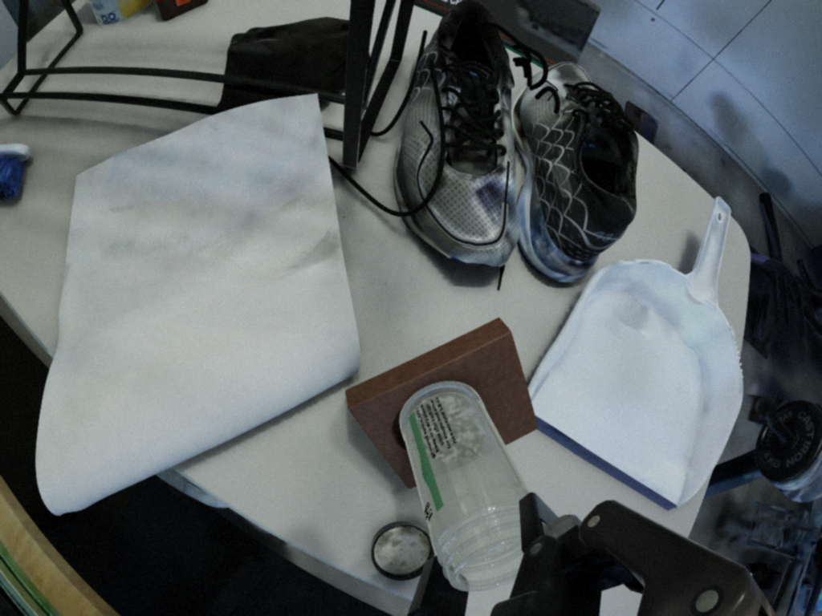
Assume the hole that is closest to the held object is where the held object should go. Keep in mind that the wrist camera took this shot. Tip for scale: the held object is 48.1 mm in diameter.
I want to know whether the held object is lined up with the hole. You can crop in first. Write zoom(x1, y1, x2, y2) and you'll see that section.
zoom(250, 296, 570, 616)
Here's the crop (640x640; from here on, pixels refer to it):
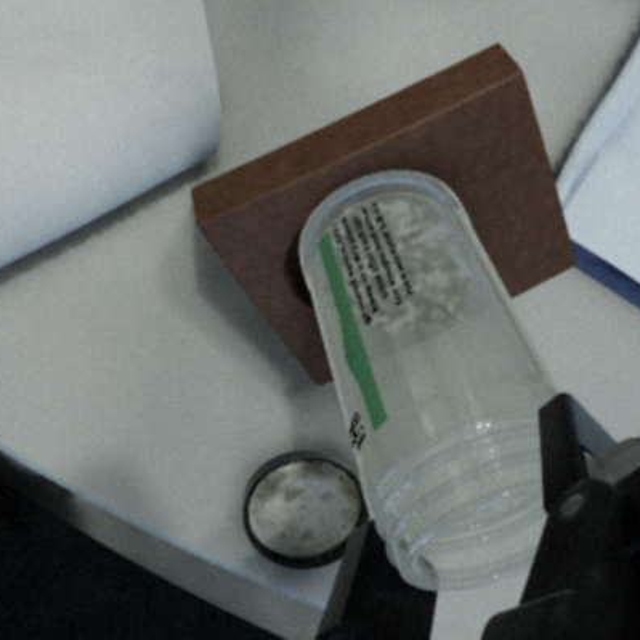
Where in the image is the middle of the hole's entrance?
[367, 256]
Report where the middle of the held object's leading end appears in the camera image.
[381, 236]
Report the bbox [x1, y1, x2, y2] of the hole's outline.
[283, 190, 448, 314]
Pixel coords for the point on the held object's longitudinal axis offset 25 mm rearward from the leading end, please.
[405, 296]
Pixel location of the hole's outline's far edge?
[388, 306]
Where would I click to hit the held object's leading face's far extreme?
[402, 289]
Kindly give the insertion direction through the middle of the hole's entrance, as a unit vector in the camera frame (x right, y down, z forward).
[-0.22, -0.44, 0.87]
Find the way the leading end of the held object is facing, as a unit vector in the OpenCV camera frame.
[-0.19, -0.42, 0.89]
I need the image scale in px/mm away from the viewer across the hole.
2.3
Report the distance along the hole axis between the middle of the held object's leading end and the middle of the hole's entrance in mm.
2.0 mm
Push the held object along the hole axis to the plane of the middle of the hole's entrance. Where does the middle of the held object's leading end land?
[379, 231]
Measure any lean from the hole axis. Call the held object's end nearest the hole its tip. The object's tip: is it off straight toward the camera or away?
Away, by 2°.
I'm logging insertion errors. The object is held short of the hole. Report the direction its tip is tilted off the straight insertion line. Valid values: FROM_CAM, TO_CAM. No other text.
FROM_CAM
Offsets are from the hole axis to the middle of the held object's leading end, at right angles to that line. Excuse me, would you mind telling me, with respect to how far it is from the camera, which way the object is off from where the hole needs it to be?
Too near the camera
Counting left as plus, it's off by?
-5.9 mm
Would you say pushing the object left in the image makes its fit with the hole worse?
No
